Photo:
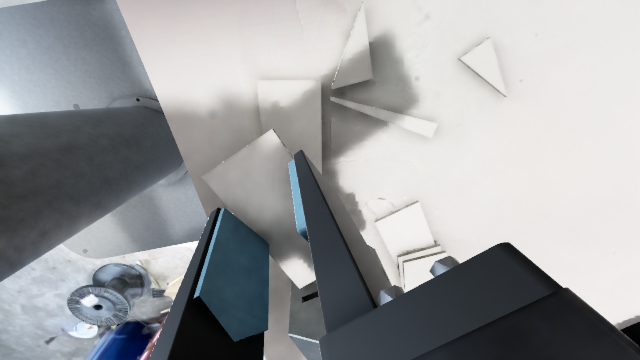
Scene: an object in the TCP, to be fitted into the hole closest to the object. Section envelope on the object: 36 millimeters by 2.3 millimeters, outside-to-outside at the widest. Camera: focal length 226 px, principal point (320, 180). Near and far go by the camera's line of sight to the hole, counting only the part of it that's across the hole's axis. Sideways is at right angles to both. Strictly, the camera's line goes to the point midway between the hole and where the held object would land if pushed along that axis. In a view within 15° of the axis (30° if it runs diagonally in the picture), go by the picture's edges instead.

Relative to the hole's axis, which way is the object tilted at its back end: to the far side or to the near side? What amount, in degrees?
5° to the far side
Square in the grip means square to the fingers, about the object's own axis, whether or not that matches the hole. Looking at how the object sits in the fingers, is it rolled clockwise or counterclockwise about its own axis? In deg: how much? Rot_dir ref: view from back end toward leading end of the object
1° counterclockwise
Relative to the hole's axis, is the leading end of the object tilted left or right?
right
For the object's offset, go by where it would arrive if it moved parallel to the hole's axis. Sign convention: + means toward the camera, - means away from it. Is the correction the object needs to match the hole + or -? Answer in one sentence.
The correction is +.
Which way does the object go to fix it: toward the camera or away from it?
Toward the camera, 4 mm.
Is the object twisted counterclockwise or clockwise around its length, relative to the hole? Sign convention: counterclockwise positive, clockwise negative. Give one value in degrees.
0
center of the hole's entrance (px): (335, 286)
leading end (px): (329, 270)
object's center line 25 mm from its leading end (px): (301, 235)
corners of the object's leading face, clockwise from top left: (299, 285), (359, 252), (360, 255), (299, 288)
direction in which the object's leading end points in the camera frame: [0.54, 0.79, 0.30]
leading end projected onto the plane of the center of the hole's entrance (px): (334, 280)
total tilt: 9°
